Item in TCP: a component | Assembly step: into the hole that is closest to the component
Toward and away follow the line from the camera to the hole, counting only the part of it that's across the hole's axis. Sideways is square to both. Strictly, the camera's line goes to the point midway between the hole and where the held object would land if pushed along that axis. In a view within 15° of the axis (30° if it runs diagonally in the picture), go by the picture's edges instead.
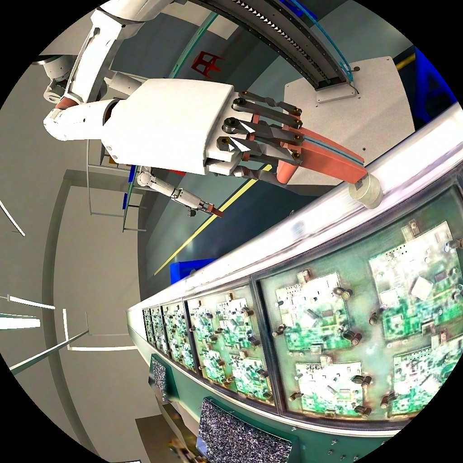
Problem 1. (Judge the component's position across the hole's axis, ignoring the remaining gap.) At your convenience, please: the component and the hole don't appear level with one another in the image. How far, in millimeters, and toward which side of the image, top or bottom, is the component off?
Toward the top, 5.1 mm
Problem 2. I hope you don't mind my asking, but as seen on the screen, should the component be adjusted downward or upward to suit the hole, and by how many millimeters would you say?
Downward, 5.1 mm
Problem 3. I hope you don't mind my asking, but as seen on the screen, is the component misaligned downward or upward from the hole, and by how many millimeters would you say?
Upward, 5.1 mm
